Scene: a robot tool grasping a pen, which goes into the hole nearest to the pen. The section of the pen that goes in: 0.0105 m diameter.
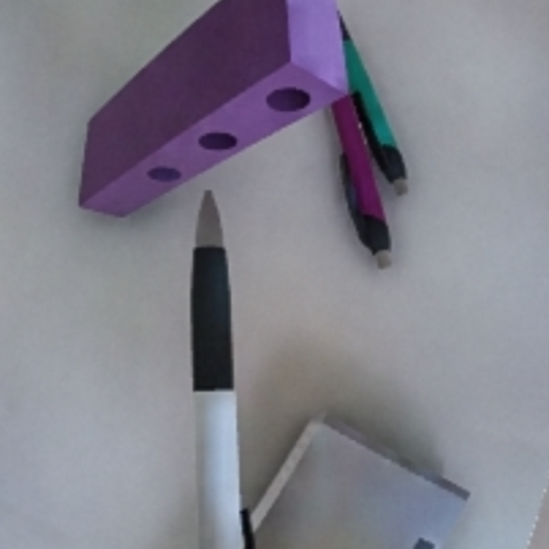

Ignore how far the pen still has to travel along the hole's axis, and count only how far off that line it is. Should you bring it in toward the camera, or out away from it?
Out away from it
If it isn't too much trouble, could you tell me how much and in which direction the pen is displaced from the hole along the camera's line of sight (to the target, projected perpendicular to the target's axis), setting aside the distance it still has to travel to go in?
5.0 mm toward the camera
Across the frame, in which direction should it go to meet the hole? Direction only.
right
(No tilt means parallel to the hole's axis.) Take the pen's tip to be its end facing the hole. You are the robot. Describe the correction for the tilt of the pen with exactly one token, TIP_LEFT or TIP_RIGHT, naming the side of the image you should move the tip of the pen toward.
TIP_RIGHT
